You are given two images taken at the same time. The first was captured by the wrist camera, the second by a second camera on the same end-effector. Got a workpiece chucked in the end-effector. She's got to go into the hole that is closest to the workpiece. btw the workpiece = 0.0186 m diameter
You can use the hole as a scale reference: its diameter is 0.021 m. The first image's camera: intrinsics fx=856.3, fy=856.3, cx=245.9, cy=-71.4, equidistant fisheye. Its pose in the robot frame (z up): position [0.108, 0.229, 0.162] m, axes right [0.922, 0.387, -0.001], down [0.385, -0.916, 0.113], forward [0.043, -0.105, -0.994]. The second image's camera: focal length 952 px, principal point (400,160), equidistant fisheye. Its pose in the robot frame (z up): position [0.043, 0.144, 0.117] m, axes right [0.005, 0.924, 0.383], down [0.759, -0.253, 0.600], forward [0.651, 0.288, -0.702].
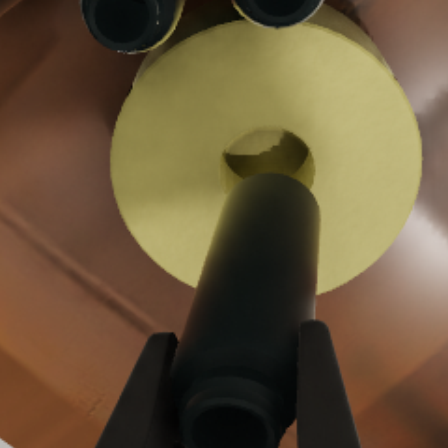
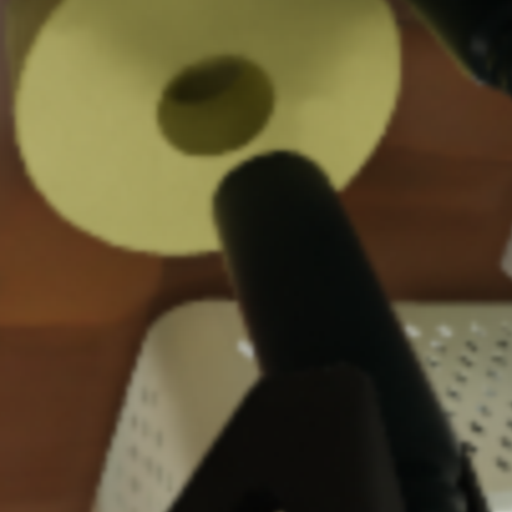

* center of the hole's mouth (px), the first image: (266,171)
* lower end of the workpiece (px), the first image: (271,215)
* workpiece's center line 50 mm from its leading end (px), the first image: (241,373)
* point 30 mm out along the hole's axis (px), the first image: (270,232)
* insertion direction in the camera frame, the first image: [0.00, -0.11, 0.99]
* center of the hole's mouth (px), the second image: (216,108)
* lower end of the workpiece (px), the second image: (271,200)
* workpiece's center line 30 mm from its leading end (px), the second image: (325,335)
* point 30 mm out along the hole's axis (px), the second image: (265,220)
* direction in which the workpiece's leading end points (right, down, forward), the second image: [-0.33, -0.54, 0.77]
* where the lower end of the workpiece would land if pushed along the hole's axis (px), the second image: (227,102)
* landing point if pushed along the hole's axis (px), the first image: (267,163)

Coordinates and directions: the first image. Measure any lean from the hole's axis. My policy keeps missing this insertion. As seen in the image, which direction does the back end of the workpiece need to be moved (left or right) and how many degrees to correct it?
Right, 6 degrees

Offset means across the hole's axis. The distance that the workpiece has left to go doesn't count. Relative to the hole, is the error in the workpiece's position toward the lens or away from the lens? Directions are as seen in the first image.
Toward the lens

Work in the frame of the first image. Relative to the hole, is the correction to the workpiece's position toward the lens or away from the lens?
Away from the lens

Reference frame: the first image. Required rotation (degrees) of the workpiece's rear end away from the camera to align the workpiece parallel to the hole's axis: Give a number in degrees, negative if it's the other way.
-1
